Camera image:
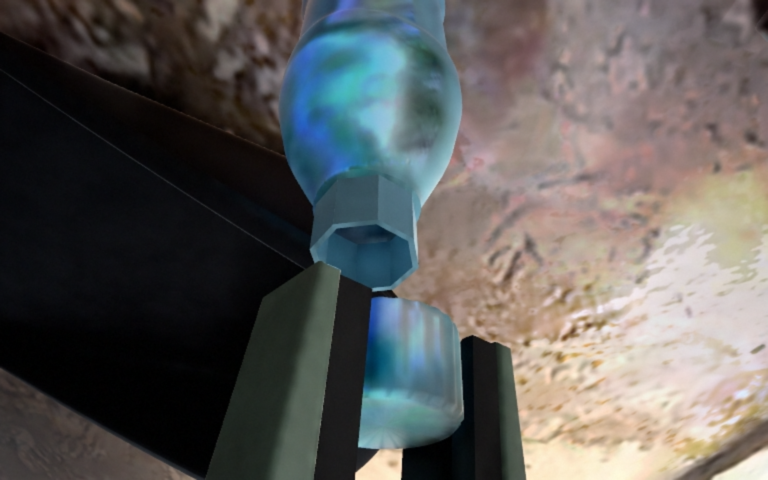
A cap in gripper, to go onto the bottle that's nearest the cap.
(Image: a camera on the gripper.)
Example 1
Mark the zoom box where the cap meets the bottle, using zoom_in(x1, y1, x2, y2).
zoom_in(190, 180, 490, 480)
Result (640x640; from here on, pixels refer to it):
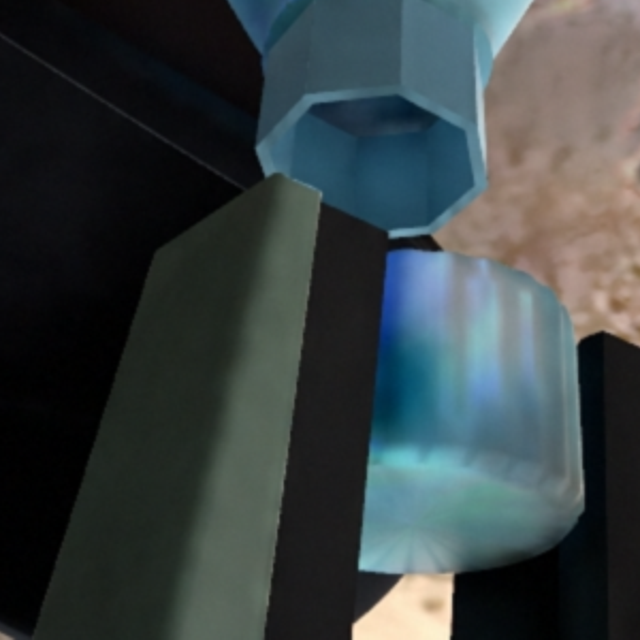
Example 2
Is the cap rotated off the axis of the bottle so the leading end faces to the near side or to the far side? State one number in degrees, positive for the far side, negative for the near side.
-7.1
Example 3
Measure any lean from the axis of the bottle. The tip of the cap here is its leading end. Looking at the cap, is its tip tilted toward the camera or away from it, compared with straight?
toward
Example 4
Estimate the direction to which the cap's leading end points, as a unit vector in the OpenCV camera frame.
[0.02, -0.79, 0.61]
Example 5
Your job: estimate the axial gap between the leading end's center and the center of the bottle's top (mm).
21.0 mm
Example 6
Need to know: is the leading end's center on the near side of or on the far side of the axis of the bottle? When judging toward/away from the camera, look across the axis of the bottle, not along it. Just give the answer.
Far side
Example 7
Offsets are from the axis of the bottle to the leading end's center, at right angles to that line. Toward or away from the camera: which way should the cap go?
Toward the camera
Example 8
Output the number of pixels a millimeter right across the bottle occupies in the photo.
8.9
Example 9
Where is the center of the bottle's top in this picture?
(373, 168)
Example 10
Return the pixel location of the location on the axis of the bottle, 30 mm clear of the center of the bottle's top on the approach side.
(363, 400)
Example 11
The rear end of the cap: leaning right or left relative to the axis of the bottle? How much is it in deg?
Left, 0.5°
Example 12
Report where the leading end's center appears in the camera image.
(416, 330)
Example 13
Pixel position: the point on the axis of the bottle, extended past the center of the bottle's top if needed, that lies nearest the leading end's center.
(366, 321)
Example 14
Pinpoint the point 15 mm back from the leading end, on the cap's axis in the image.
(413, 474)
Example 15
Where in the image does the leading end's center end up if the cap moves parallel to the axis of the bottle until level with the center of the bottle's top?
(417, 177)
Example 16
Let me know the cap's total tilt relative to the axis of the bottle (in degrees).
7.1°
